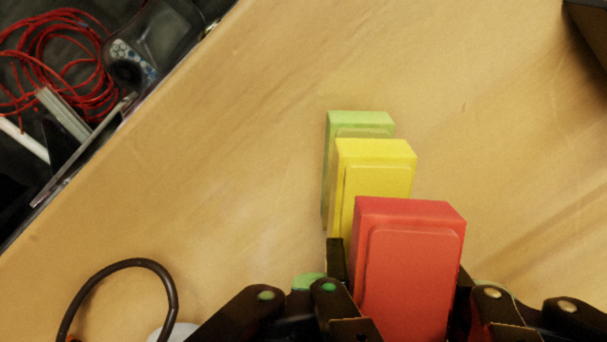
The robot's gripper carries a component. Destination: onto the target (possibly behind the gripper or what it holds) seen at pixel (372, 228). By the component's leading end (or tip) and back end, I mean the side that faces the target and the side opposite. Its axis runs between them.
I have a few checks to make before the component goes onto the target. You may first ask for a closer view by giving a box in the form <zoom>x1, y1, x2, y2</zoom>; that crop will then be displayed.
<zoom>180, 32, 490, 342</zoom>
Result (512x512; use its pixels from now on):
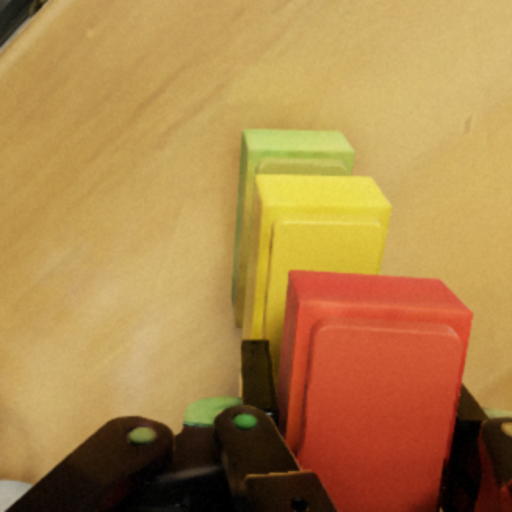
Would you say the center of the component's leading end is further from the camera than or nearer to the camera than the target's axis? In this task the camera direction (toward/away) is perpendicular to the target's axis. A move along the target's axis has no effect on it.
Further
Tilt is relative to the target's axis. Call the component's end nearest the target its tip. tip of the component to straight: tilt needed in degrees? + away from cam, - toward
-13°
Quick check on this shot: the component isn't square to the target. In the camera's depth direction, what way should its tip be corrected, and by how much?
Toward the camera, 13°
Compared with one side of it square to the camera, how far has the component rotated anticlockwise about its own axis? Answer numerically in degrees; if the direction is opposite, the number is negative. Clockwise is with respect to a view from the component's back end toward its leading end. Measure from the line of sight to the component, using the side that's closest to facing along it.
-23
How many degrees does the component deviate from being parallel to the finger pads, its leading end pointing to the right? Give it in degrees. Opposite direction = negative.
1
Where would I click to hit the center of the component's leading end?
(347, 410)
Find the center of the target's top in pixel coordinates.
(316, 324)
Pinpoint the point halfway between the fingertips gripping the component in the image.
(333, 375)
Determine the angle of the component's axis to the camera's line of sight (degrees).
31 deg
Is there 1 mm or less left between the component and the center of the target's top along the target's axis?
No
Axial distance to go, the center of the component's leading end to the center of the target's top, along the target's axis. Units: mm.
29.0 mm
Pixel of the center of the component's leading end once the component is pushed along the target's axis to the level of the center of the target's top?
(322, 332)
